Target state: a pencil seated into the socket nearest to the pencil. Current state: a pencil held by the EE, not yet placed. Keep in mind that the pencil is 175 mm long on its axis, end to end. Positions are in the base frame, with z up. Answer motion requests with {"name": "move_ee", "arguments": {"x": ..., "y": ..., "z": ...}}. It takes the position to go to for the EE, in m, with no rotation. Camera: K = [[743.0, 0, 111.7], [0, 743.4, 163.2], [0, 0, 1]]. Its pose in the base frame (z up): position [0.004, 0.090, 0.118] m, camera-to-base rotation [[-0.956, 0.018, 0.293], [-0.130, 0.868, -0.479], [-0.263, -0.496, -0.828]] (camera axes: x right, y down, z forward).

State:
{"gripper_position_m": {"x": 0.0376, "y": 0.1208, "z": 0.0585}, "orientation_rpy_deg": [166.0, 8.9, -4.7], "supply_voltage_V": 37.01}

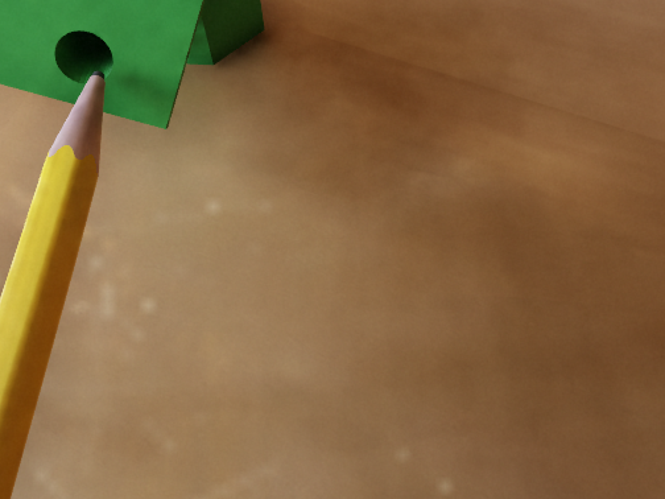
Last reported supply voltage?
37.01 V
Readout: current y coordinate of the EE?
0.1208
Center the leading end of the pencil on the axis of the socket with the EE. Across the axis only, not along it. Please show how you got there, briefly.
Now at {"x": 0.0376, "y": 0.1208, "z": 0.0585}
Move by {"x": 0.0023, "y": -0.0005, "z": 0.0014}
x: 0.0376 + 0.0023 = 0.0399
y: 0.1208 - 0.0005 = 0.1203
z: 0.0585 + 0.0014 = 0.0599
Final answer: {"name": "move_ee", "arguments": {"x": 0.0399, "y": 0.1203, "z": 0.0599}}
